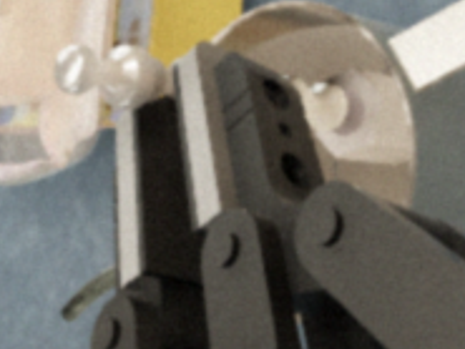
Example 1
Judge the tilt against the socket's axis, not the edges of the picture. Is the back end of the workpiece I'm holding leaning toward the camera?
Yes.

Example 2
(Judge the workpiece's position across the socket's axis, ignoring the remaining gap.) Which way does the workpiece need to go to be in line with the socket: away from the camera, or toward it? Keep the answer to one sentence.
It needs to go away from the camera.

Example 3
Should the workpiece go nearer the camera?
No

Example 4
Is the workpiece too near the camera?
Yes
